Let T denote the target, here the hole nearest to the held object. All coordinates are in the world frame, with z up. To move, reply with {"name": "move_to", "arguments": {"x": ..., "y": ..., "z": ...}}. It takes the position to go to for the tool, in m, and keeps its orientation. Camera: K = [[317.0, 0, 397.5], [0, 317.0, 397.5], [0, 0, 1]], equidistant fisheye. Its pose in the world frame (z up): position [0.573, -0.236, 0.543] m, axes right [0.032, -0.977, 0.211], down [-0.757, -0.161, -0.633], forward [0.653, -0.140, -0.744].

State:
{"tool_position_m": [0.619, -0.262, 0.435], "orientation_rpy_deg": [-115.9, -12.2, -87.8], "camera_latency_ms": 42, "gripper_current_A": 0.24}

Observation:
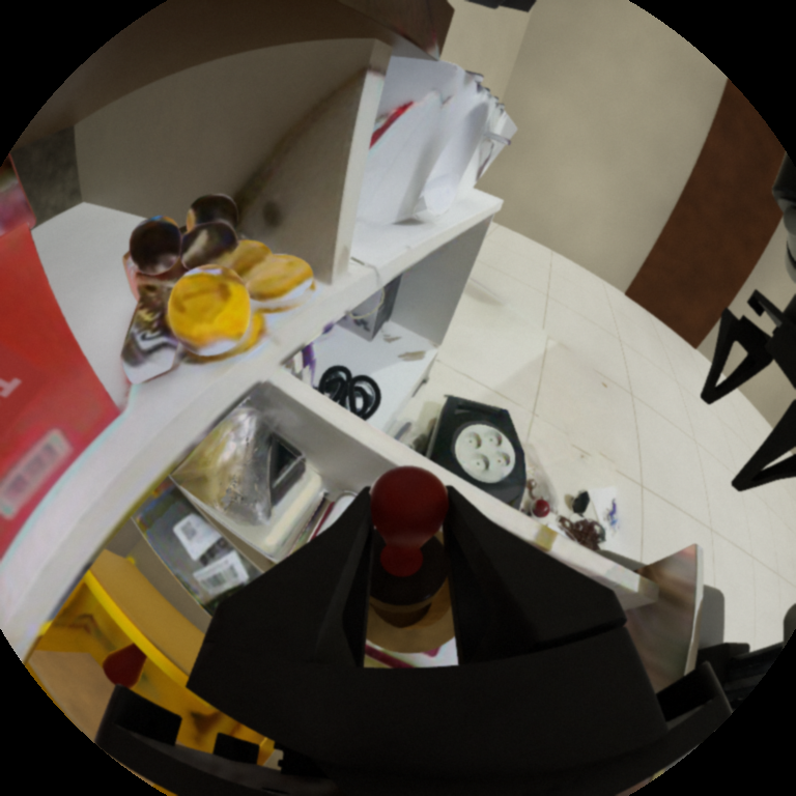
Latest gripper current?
0.24 A
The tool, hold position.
{"name": "move_to", "arguments": {"x": 0.619, "y": -0.262, "z": 0.435}}
